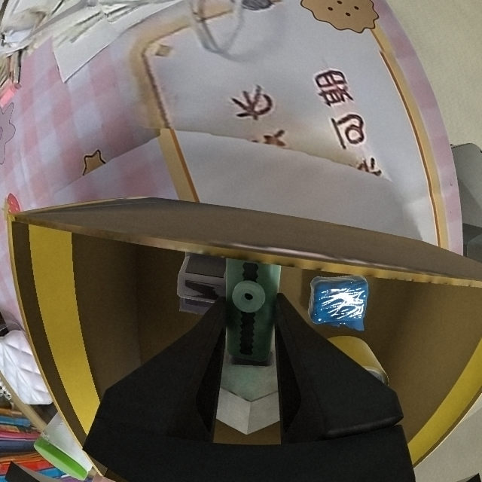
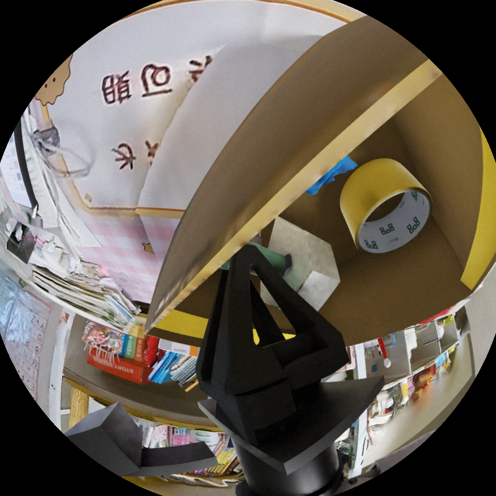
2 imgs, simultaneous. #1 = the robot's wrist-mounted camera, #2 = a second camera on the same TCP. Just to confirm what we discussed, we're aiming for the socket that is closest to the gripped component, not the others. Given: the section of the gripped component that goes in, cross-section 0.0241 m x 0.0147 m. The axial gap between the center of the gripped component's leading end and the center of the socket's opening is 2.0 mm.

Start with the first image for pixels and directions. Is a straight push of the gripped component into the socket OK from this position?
No. Roll the gripped component 13° anticlockwise, as seen from its tail end. Shift the gripped component 0.002 m to the right. Then guide it straight in.
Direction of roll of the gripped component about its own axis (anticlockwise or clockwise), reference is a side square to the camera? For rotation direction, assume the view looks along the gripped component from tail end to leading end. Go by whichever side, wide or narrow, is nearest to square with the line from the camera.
clockwise
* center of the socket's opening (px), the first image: (251, 357)
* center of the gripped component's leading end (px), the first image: (248, 354)
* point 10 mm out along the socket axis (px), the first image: (252, 343)
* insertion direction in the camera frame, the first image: [-0.04, 0.98, 0.22]
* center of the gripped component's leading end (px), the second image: (277, 268)
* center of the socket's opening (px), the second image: (280, 268)
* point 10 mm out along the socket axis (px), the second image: (270, 264)
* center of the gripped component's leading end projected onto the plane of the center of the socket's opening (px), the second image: (279, 268)
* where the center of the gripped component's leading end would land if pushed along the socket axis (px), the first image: (248, 356)
